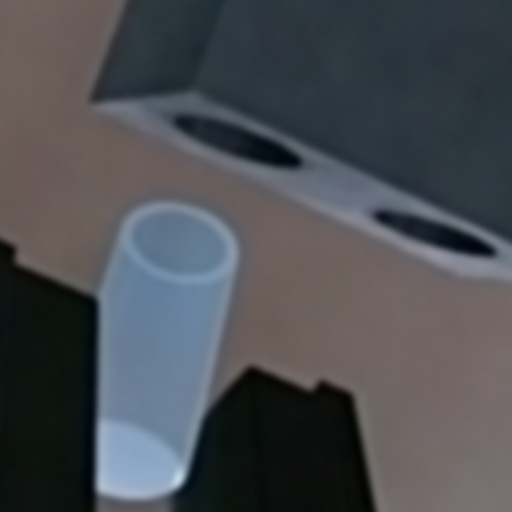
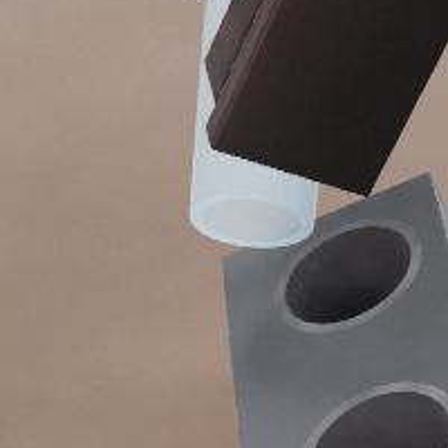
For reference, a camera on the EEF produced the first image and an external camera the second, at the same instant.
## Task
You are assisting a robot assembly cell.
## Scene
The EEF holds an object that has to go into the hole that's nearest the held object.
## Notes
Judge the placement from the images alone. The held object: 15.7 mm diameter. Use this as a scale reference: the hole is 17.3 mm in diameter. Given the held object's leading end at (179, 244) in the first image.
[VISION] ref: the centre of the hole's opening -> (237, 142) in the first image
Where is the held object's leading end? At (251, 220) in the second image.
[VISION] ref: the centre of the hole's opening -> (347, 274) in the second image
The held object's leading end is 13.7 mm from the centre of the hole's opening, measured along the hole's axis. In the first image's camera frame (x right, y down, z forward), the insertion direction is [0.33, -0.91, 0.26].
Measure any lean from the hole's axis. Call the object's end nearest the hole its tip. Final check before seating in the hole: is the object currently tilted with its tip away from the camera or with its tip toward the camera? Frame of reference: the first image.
It is tilted with its tip 32° away from the camera.

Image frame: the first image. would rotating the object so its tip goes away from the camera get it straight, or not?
no

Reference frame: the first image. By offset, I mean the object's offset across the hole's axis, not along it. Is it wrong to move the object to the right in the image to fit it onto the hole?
No

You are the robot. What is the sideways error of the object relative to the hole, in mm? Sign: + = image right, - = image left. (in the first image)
-2.7 mm

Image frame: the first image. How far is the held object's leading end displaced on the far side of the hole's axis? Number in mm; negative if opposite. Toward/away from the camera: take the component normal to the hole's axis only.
6.6

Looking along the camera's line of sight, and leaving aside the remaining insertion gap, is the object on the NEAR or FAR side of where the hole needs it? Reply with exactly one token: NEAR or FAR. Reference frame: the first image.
FAR

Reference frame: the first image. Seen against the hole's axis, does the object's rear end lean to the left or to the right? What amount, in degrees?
right, 3°
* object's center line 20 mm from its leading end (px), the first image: (143, 371)
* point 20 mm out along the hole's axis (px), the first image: (184, 293)
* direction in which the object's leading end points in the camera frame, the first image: [0.19, -0.66, 0.73]
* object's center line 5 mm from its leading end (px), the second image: (255, 183)
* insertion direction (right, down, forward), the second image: [0.41, 0.71, 0.57]
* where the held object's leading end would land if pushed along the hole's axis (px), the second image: (296, 297)
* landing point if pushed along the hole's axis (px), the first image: (213, 145)
